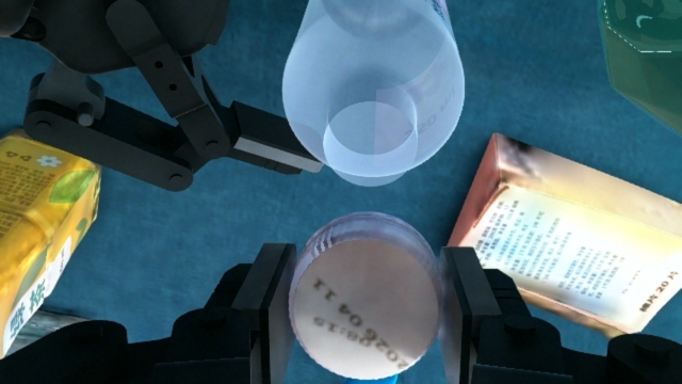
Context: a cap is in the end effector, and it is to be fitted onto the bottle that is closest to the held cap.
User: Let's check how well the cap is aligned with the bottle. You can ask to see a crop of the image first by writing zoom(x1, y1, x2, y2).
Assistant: zoom(210, 0, 590, 380)
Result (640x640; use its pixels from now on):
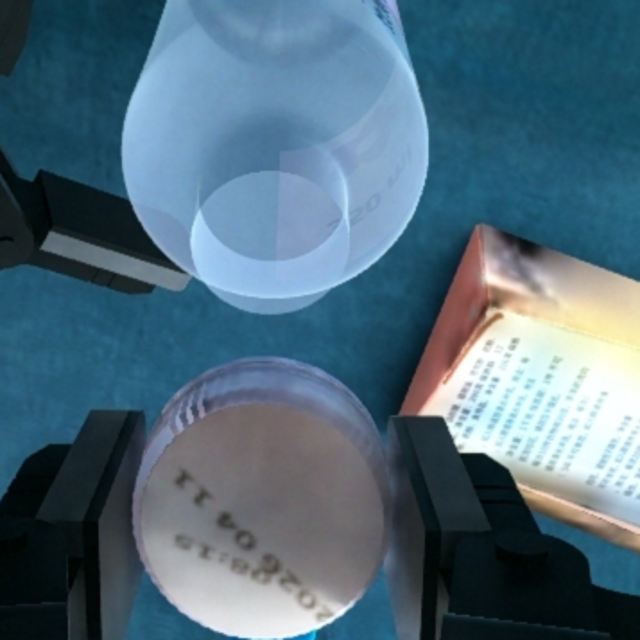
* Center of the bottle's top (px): (269, 245)
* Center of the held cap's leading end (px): (264, 475)
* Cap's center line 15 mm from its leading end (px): (263, 511)
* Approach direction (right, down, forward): [0.05, -0.50, 0.87]
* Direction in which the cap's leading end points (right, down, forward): [0.05, -0.16, 0.99]
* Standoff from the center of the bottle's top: 38 mm
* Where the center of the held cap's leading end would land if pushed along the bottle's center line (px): (267, 331)

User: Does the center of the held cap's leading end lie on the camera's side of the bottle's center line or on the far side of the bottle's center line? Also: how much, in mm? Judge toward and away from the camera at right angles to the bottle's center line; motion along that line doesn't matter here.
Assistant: Far side, 16 mm

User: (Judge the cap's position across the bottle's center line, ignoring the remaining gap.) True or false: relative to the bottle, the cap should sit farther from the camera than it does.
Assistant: False

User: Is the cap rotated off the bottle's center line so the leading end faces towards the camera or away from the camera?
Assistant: Away
